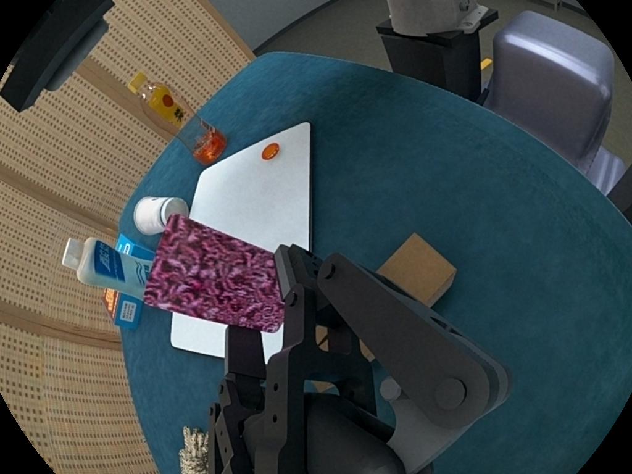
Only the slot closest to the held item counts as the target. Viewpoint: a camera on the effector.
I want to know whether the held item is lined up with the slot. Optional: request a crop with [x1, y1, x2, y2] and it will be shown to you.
[90, 144, 420, 474]
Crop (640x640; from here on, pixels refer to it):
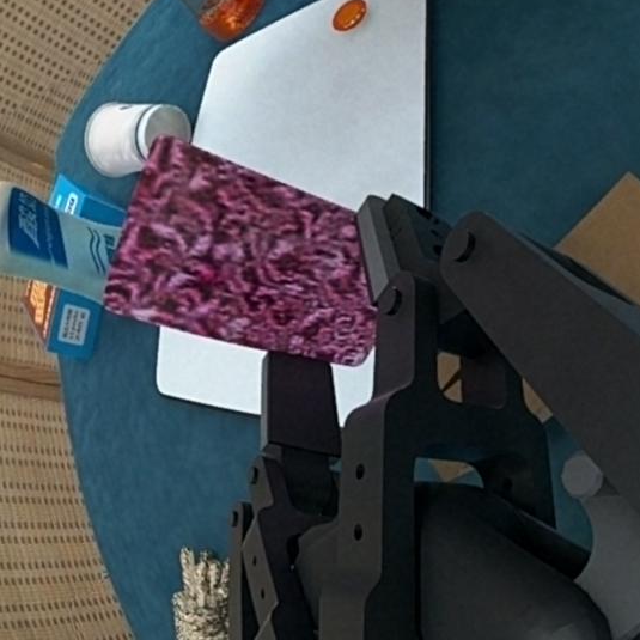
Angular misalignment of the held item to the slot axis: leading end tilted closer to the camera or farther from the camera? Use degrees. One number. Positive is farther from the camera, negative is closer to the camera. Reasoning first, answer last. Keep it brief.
If it were straight, the held item would be seen about 32° from end-on
It's seen about 54° from end-on
Its back end leans 54 - 32 = 22° farther from the camera, so its leading end points closer to the camera
Final answer: -22
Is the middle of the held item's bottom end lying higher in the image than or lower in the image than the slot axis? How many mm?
Higher, 2.0 mm
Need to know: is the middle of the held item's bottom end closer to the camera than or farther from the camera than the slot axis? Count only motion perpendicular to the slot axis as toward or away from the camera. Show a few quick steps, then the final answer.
Leading end at (402, 311), slot at (497, 338)
Gap along the axis ≈ 14.0 mm
Pushed straight in, it lands at (423, 316)
Its miss has a component of 77.3 px farther from the camera
Scale that way ≈ 2.77 px/mm
Offset = 77.3 / 2.77 = 27.9 mm
Final answer: Farther
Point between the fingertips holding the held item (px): (340, 302)
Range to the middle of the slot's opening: 15.1 cm
